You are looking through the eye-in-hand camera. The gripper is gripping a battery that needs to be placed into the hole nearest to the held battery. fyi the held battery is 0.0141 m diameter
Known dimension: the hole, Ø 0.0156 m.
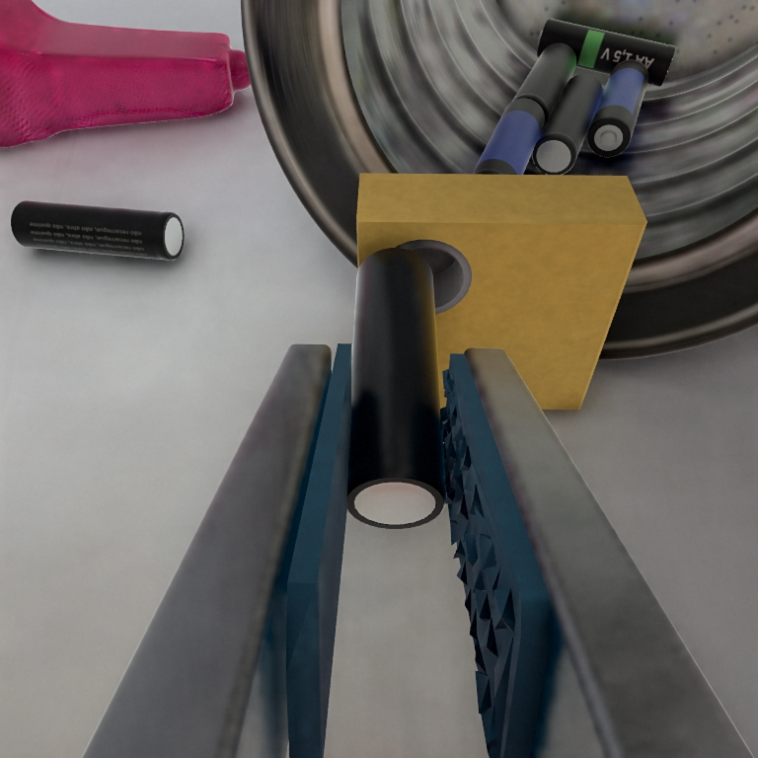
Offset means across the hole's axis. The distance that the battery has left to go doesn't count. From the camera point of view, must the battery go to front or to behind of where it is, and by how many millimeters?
To behind, 2.8 mm

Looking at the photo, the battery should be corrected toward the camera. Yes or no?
No
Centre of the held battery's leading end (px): (394, 272)
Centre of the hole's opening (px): (422, 279)
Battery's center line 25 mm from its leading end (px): (394, 368)
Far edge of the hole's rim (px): (422, 310)
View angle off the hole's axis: 39 degrees
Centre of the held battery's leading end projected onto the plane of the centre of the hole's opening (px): (394, 268)
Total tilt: 0 degrees
